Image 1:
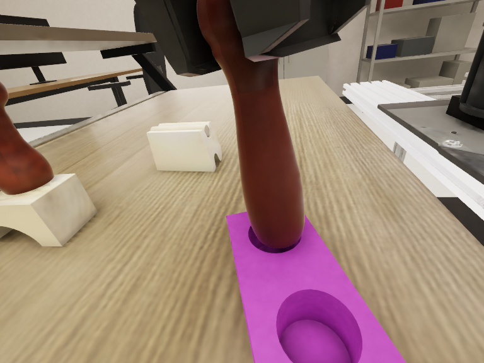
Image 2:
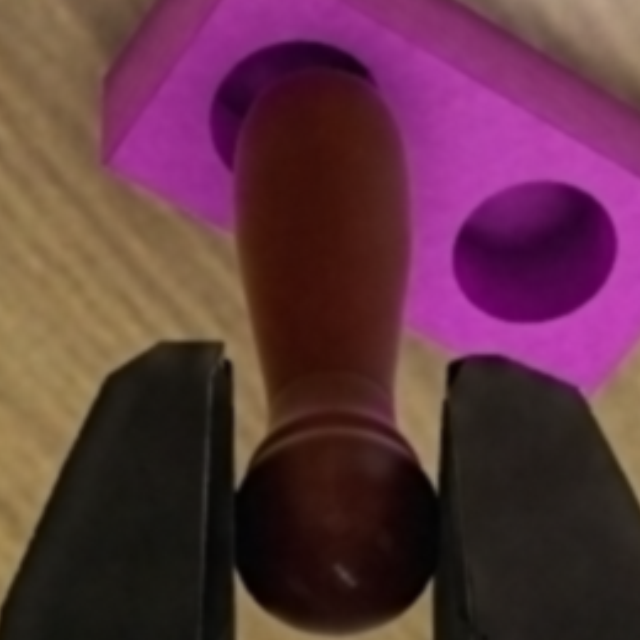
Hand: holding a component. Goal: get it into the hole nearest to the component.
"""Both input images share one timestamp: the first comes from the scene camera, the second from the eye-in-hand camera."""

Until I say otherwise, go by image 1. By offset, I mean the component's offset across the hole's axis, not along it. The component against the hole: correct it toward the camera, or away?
away
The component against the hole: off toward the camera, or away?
toward the camera
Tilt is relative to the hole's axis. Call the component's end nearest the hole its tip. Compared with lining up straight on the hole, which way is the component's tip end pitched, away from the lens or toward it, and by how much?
Away from the lens, 2°
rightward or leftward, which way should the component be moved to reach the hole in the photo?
leftward
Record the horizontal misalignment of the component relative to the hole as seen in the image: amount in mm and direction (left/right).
1.7 mm right
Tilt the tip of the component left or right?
Left
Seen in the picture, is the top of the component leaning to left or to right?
left
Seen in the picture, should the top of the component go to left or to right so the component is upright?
right
